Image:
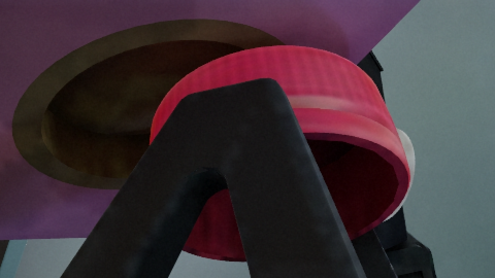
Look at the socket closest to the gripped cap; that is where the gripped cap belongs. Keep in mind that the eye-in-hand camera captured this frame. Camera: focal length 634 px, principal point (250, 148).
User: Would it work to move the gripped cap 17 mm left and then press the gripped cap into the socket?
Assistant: Not yet. Swing the gripped cap's rear end 8 deg right and 6 deg to the far side, pivoting on its leading end. Then make that move, and push it straight in.
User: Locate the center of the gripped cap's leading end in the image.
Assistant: (265, 119)
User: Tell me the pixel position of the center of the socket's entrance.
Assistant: (165, 118)
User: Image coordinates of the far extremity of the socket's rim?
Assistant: (187, 169)
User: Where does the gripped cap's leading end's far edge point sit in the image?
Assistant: (274, 176)
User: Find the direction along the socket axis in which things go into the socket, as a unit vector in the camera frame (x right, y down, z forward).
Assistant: [-0.27, -0.84, 0.47]
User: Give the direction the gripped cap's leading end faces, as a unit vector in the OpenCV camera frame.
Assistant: [-0.12, -0.82, 0.55]
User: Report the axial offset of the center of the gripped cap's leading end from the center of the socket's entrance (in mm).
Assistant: 6
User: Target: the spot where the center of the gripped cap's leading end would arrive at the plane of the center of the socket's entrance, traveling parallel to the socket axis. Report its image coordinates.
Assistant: (256, 91)
